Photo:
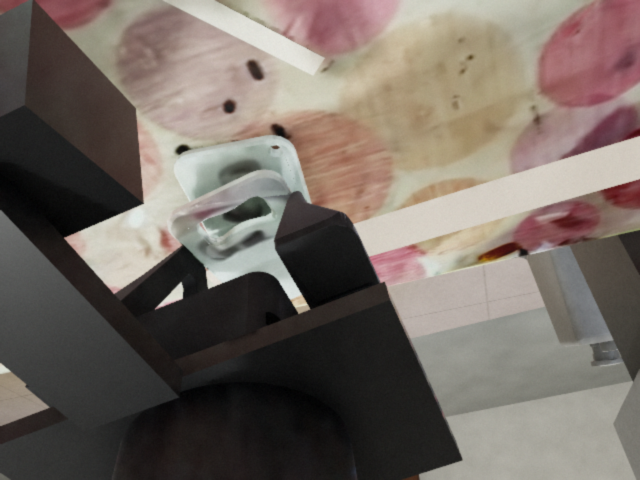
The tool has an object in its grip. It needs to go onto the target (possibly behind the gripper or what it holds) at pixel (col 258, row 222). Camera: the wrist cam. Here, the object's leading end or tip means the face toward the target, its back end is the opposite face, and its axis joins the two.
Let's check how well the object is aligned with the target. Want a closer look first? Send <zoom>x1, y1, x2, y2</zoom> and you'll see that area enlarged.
<zoom>120, 50, 400, 330</zoom>
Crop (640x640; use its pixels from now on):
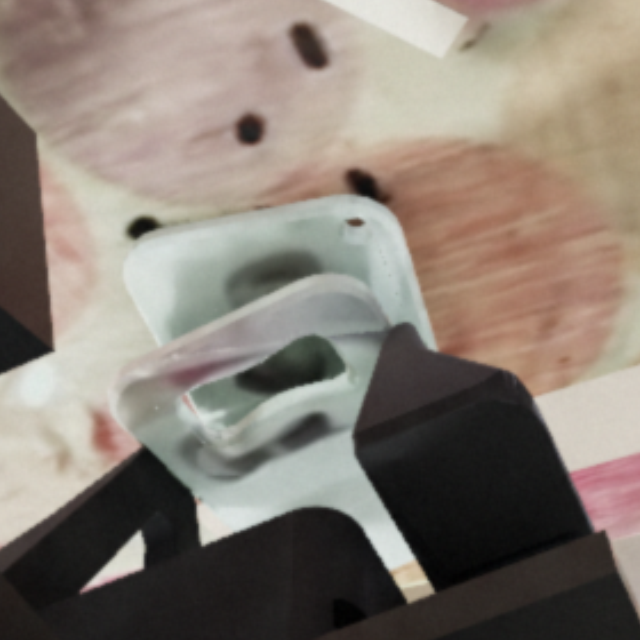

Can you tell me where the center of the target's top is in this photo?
(315, 394)

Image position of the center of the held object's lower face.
(324, 448)

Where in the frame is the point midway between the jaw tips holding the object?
(289, 412)

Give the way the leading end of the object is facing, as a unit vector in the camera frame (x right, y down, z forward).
[-0.26, -0.74, 0.62]

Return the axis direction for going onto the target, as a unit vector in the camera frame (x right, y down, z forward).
[-0.06, -0.77, 0.63]

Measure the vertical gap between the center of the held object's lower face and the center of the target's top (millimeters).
8 mm

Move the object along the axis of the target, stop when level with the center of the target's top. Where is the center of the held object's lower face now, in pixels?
(325, 415)

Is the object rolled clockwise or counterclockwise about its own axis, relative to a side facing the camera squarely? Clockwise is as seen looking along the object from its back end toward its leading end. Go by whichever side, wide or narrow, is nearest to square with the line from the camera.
Counterclockwise

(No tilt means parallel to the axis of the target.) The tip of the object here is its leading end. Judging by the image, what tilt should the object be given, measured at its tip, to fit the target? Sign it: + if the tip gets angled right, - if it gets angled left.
11.8°

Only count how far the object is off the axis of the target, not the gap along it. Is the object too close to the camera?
No.

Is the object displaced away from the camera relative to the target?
Yes

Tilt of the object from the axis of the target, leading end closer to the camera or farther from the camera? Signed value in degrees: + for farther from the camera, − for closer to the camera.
1.4

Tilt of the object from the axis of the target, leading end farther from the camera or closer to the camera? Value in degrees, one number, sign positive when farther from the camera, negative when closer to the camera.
1.4

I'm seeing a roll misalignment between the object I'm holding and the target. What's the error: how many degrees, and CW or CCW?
9.2° CCW

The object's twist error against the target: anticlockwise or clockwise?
The twist error is anticlockwise.
